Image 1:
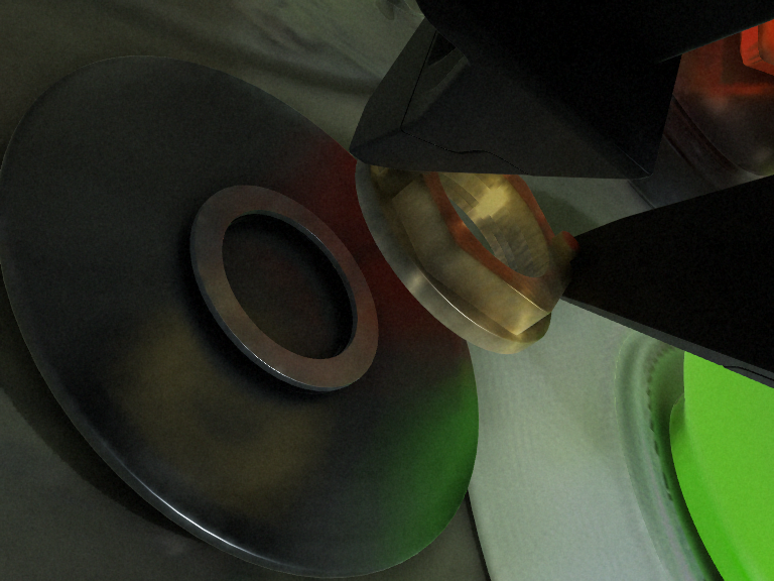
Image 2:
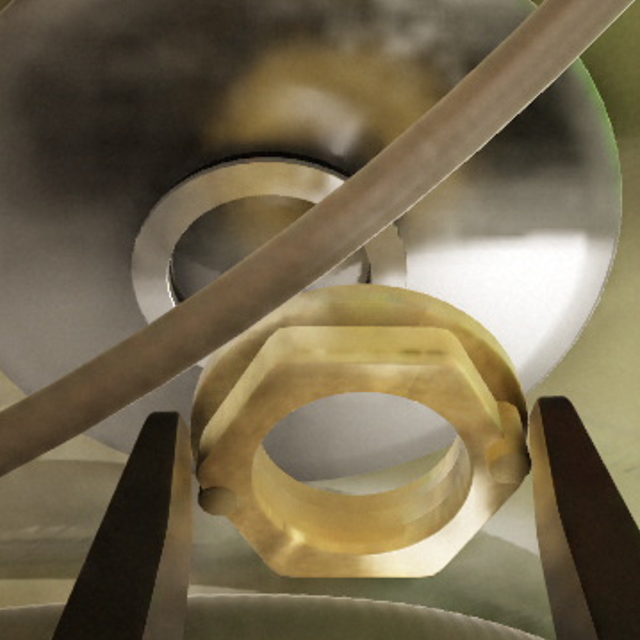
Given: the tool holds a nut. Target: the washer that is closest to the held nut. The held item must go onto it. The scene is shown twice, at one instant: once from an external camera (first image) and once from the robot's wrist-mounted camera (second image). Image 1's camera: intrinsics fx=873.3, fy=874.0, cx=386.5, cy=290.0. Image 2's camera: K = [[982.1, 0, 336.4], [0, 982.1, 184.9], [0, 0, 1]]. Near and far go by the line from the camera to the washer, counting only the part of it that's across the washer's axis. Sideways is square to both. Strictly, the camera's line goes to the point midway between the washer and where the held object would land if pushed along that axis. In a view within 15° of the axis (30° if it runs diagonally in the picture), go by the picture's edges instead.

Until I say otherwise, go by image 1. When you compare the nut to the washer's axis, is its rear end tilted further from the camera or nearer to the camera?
Further
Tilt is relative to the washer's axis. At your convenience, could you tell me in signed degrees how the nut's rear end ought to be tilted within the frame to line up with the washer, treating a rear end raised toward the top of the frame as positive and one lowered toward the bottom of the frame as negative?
-3°
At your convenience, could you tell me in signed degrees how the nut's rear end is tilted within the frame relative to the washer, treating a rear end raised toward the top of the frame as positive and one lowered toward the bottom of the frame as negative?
+3°
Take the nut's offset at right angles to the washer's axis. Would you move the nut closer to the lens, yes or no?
Yes
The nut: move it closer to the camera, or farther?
Closer
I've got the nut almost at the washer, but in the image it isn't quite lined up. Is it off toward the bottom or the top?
bottom
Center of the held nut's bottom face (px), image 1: (450, 244)
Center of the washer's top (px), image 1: (294, 282)
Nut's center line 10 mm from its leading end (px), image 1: (491, 212)
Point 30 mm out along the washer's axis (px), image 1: (401, 197)
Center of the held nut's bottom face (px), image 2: (358, 419)
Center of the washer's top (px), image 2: (270, 280)
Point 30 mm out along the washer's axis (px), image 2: (265, 415)
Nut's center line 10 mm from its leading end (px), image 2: (360, 472)
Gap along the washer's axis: 29.4 mm
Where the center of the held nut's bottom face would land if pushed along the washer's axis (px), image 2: (348, 288)
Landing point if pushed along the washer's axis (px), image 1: (343, 321)
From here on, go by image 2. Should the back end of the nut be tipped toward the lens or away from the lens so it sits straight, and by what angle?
Away from the lens, 3°
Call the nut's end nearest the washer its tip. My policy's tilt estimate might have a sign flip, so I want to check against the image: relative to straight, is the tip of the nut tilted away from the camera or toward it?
The tip is tilted away from the camera.
